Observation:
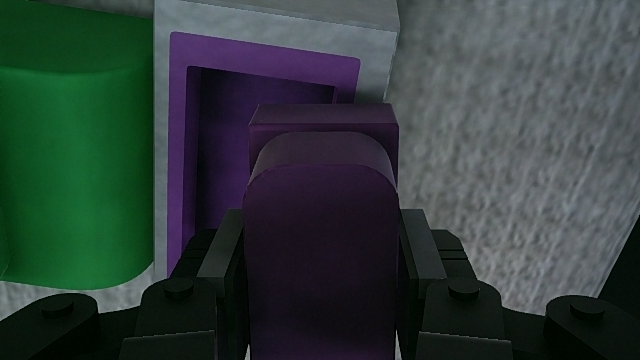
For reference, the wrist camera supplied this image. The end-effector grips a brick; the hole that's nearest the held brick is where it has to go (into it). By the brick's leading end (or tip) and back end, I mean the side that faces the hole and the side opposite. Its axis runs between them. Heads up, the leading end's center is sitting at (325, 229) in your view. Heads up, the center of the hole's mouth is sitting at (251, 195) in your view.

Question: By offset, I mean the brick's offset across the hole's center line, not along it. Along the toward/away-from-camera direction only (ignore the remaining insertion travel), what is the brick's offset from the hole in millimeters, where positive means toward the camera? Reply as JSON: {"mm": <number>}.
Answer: {"mm": -1}
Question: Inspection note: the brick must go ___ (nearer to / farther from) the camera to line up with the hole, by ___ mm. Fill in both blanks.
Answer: Nearer to, 1 mm
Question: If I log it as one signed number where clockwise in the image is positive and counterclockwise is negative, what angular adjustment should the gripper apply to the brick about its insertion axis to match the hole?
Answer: 9°
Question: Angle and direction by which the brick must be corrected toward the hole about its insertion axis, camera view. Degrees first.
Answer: 9° clockwise
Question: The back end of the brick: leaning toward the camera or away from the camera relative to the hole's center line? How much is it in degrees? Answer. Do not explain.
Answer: Toward, 14°
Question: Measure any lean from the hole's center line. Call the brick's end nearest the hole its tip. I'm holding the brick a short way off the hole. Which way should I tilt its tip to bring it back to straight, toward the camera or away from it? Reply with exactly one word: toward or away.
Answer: toward
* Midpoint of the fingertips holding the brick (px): (325, 259)
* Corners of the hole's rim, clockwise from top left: (186, 64), (339, 86), (303, 299), (180, 283)
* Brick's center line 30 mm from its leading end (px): (323, 290)
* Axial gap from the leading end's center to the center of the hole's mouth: 8 mm
